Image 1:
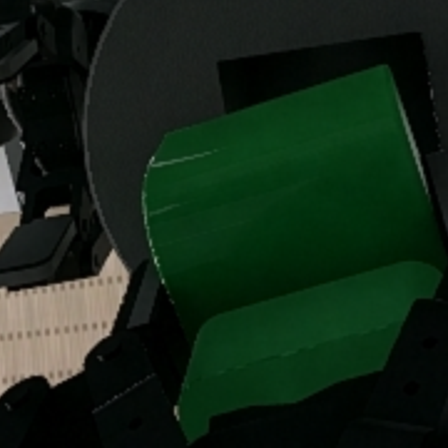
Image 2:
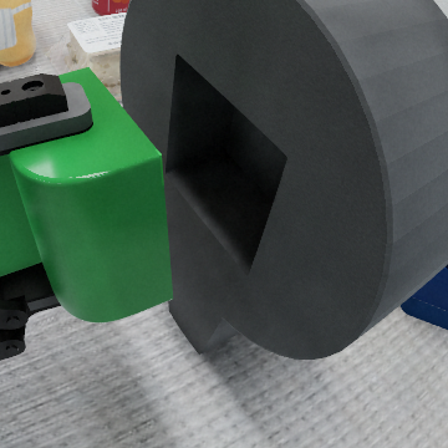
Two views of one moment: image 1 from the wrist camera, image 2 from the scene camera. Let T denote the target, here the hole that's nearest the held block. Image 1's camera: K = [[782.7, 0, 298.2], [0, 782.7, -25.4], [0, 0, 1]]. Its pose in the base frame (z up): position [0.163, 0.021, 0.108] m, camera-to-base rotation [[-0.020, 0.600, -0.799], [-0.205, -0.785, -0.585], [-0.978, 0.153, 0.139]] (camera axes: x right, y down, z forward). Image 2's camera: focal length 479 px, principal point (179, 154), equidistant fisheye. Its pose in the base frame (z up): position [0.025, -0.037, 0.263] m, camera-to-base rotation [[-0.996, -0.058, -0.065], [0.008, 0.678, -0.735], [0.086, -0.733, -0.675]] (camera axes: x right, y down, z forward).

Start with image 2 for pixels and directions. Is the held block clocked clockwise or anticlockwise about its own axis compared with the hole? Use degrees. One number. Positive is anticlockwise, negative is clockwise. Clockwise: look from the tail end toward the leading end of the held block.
9
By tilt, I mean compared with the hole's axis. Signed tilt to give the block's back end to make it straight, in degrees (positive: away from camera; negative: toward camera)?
-5°
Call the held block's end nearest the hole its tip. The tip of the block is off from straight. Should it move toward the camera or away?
away
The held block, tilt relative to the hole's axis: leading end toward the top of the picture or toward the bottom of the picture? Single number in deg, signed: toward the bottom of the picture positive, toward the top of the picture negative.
1
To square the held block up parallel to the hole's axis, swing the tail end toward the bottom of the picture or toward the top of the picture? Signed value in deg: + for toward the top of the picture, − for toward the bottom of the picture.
-1
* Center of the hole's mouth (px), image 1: (334, 147)
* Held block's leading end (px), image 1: (312, 206)
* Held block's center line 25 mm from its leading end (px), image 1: (308, 254)
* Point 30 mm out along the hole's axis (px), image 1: (325, 183)
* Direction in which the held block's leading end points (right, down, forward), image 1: [0.05, -0.17, 0.98]
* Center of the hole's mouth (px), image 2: (213, 167)
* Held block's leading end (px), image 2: (128, 180)
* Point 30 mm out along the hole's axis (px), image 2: (143, 193)
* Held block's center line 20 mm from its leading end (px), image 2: (74, 199)
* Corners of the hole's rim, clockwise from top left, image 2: (176, 52), (288, 157), (247, 277), (165, 173)
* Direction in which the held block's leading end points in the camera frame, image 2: [0.89, -0.30, 0.35]
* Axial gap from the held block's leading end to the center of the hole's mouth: 33.7 mm
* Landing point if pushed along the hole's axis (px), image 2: (208, 152)
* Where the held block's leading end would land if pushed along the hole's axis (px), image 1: (323, 162)
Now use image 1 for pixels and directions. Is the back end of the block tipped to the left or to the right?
right
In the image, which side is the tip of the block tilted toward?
Left
